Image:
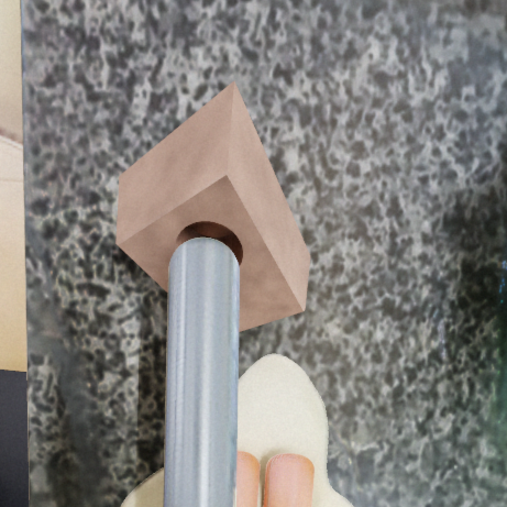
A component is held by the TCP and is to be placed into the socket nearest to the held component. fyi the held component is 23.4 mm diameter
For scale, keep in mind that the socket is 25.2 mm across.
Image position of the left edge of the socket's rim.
(175, 248)
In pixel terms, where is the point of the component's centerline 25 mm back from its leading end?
(202, 346)
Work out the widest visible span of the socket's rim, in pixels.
69
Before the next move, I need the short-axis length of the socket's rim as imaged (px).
57
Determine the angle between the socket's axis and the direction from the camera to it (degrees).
52.2
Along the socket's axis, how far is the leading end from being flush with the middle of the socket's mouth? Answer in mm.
17.8 mm
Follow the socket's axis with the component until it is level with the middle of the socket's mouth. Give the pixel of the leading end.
(208, 213)
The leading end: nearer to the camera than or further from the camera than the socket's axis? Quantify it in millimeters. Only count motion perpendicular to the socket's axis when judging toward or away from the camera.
15.2 mm nearer
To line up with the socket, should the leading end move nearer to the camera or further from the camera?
further
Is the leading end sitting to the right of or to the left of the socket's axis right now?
left
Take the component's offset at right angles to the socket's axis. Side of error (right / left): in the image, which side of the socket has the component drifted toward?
Left
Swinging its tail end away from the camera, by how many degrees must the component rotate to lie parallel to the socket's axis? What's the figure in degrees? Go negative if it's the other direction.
7.7
